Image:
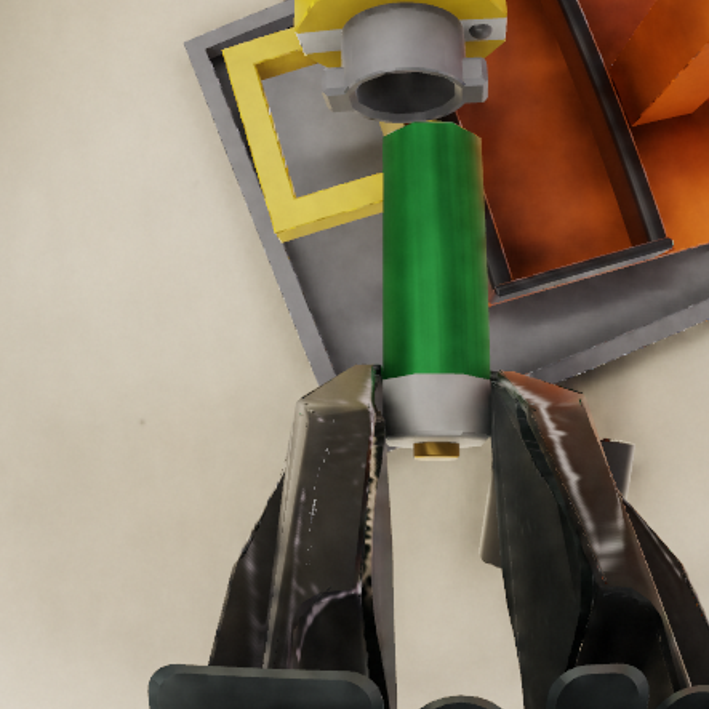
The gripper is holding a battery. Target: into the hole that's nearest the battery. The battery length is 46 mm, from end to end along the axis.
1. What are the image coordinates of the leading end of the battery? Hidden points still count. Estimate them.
(431, 141)
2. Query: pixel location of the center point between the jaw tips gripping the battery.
(434, 388)
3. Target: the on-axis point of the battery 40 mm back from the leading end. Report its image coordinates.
(436, 413)
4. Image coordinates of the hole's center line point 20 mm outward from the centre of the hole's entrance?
(411, 216)
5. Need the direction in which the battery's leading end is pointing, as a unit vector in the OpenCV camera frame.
[0.01, -0.99, 0.16]
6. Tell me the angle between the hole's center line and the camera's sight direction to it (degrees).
64°
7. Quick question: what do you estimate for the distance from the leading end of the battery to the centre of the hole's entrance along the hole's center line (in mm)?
10.7 mm
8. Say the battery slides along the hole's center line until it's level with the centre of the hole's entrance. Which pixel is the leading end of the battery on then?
(426, 78)
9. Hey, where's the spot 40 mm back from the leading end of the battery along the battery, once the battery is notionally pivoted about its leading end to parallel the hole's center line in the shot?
(444, 416)
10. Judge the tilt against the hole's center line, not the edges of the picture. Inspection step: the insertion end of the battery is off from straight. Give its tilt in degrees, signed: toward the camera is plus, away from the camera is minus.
-5°
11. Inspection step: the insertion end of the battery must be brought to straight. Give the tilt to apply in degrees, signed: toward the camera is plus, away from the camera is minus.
5°
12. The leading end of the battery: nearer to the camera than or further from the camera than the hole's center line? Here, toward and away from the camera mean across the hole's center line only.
Nearer
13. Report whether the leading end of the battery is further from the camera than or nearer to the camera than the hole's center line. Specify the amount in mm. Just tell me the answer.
Nearer, 6.6 mm
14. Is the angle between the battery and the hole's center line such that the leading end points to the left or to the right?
Right
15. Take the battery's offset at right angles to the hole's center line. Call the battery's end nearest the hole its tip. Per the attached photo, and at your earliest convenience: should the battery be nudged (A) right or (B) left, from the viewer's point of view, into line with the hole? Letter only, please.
B
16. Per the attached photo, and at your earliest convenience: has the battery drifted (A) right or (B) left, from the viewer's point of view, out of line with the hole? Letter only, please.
A
